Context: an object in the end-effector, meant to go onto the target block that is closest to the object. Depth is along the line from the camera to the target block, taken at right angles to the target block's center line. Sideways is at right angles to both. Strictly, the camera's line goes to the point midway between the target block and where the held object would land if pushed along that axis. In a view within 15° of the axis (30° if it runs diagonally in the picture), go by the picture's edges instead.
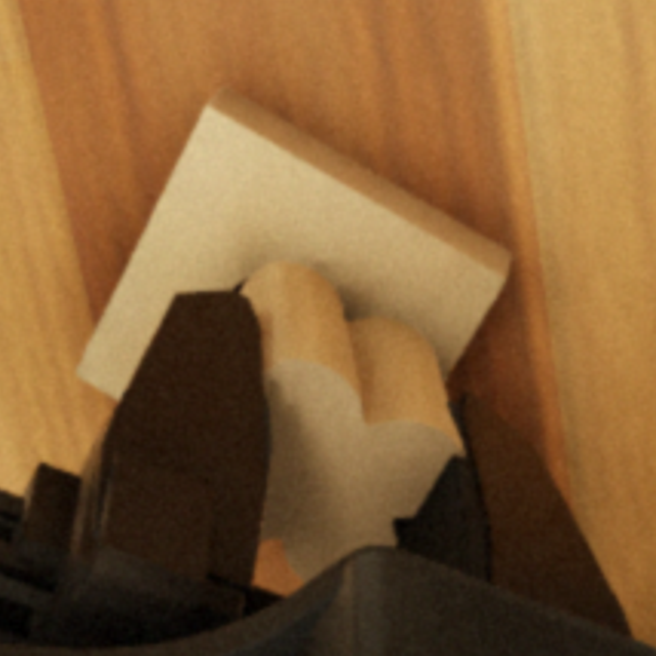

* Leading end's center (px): (306, 373)
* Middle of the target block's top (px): (280, 331)
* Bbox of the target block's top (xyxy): [67, 104, 515, 538]
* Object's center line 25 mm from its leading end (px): (322, 477)
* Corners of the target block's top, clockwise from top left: (205, 104), (515, 274), (349, 538), (67, 383)
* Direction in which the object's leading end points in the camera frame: [-0.03, -0.44, 0.90]
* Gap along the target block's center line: 5.3 mm
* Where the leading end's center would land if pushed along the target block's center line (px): (314, 356)
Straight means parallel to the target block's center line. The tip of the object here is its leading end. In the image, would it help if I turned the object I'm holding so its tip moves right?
Yes
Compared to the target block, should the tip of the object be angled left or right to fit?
Right.
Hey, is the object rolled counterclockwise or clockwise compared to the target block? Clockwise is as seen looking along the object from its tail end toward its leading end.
Clockwise
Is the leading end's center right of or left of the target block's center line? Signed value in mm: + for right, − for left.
5.3
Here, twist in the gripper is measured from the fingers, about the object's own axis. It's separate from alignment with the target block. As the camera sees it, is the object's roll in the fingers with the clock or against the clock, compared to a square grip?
with the clock
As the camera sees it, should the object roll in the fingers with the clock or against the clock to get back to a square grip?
against the clock
